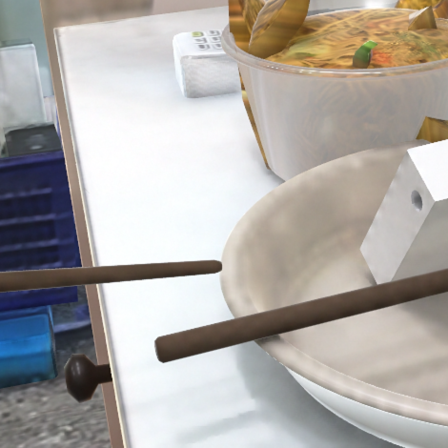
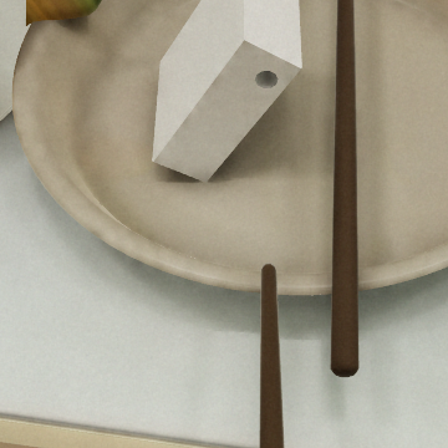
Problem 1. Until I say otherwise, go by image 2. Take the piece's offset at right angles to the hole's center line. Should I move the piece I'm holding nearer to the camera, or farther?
I should move it nearer.

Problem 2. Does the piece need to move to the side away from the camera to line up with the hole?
No

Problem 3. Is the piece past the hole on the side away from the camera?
Yes

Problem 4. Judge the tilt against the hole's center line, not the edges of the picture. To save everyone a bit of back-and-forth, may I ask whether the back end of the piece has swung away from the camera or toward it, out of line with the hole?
Toward

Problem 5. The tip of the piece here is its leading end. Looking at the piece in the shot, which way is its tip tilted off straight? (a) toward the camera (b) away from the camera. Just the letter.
b

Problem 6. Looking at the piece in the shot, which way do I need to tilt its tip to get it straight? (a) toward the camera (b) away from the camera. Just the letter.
a
